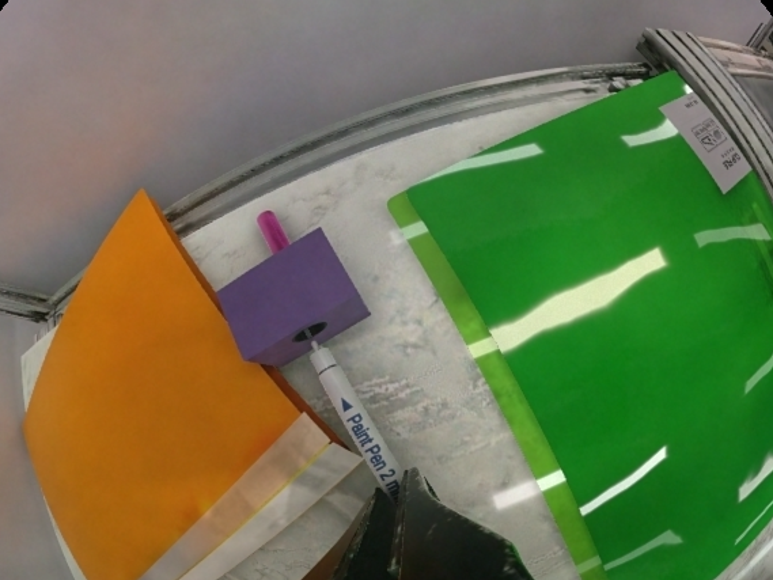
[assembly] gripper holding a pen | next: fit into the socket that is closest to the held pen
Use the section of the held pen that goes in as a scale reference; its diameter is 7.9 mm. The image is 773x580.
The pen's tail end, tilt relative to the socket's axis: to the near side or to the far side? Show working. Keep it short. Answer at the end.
If it were straight, the pen would be seen about 75° from end-on
It's seen about 70° from end-on
Its tail end leans 75 - 70 = 5° to the near side, so its leading end points to the far side
Final answer: Near side
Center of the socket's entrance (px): x=309, y=332
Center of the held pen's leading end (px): x=312, y=341
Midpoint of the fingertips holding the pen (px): x=417, y=510
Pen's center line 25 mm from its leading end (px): x=343, y=397
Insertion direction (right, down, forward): [-0.50, -0.83, 0.25]
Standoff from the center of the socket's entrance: 3.6 mm
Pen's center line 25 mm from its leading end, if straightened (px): x=343, y=397
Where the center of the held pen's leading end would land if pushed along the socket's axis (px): x=308, y=333
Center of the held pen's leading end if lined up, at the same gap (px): x=313, y=340
